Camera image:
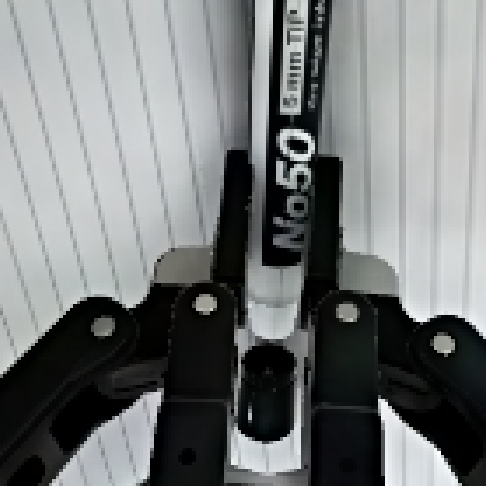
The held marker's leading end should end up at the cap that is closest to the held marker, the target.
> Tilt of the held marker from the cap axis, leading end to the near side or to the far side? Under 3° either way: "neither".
neither

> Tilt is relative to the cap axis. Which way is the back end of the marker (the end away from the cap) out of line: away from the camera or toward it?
Toward it
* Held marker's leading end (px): [272, 325]
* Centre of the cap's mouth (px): [269, 360]
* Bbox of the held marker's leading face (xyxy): [249, 312, 294, 339]
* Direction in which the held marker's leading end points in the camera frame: [-0.05, 0.86, 0.51]
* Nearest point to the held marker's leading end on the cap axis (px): [271, 329]
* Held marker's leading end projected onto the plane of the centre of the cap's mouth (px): [270, 356]
